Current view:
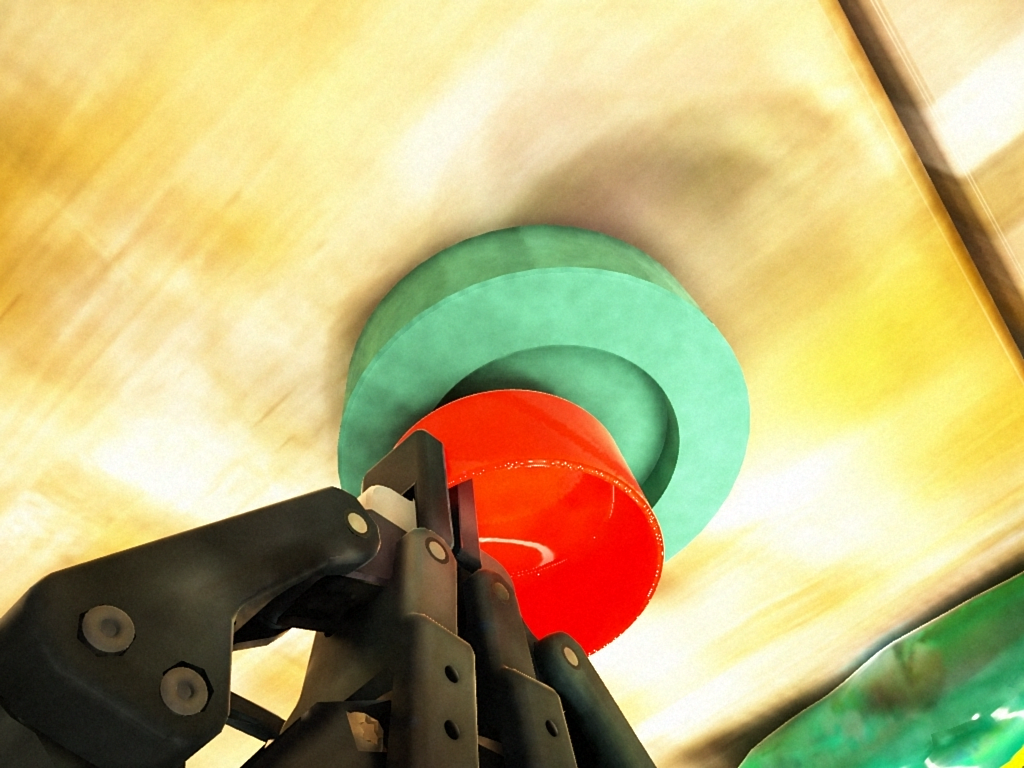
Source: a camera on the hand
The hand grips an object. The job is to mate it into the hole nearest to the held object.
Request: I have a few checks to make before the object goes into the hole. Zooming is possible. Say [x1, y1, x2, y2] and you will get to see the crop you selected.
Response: [70, 148, 690, 768]
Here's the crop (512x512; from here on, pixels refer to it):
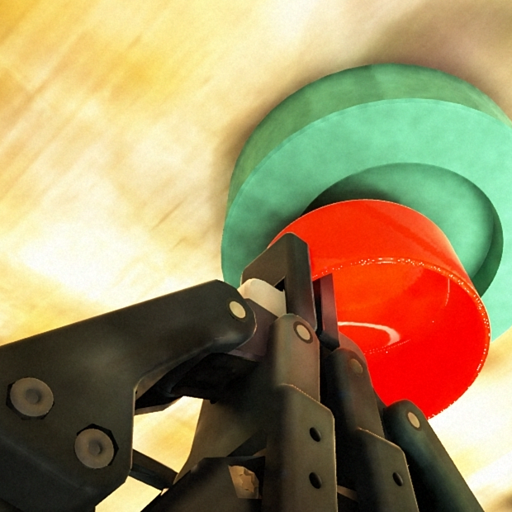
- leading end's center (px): [356, 285]
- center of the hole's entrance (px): [396, 260]
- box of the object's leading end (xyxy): [254, 197, 455, 359]
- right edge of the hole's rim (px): [503, 235]
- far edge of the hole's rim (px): [411, 338]
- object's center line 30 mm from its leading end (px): [369, 347]
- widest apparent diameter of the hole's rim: 221 px
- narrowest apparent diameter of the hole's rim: 175 px
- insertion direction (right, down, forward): [-0.12, -0.51, 0.85]
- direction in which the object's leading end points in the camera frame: [-0.15, -0.49, 0.86]
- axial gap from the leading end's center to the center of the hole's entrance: 3.8 mm
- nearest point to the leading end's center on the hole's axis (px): [398, 267]
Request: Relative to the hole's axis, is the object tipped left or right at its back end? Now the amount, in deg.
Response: right, 1 degree
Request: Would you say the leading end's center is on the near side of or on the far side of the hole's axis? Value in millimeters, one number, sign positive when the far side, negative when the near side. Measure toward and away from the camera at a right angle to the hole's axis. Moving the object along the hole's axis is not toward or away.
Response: +3.8
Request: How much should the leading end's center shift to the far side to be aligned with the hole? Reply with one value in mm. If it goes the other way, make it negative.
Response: -3.8
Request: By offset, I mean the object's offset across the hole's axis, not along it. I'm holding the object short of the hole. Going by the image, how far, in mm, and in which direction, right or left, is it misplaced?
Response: 15.4 mm, left
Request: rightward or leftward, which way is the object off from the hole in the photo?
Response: leftward
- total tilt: 2 degrees
